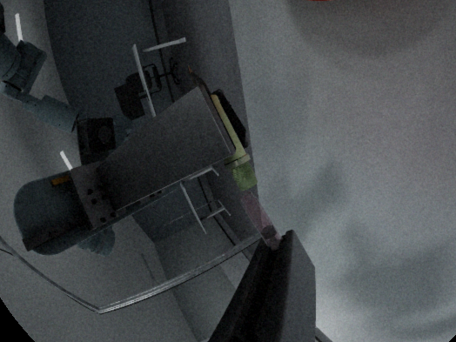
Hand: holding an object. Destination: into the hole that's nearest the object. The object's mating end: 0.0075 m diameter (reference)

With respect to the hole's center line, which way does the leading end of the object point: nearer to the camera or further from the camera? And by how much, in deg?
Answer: 3° nearer
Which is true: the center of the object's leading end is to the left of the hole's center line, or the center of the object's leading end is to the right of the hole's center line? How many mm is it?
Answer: 3.1 mm left
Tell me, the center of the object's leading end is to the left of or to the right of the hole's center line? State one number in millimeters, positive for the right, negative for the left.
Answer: -3.1
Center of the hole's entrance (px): (249, 186)
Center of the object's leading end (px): (245, 194)
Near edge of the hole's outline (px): (250, 187)
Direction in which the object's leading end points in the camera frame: [-0.50, -0.86, -0.05]
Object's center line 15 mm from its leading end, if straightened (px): (260, 223)
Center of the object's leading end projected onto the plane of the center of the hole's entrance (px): (242, 189)
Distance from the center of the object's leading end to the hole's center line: 3.1 mm
